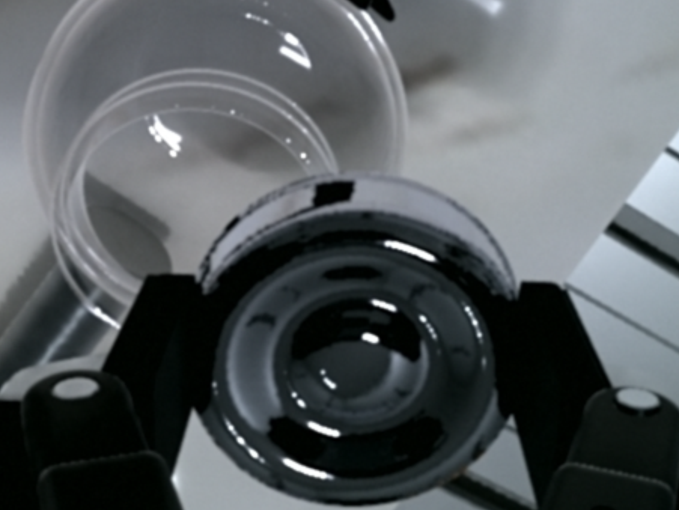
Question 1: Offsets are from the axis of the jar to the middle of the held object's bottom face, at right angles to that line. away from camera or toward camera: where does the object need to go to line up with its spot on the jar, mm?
toward camera, 6.8 mm
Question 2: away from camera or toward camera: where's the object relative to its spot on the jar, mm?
away from camera, 6.8 mm
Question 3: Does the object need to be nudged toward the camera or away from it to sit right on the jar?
Toward it
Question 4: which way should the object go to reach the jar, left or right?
left
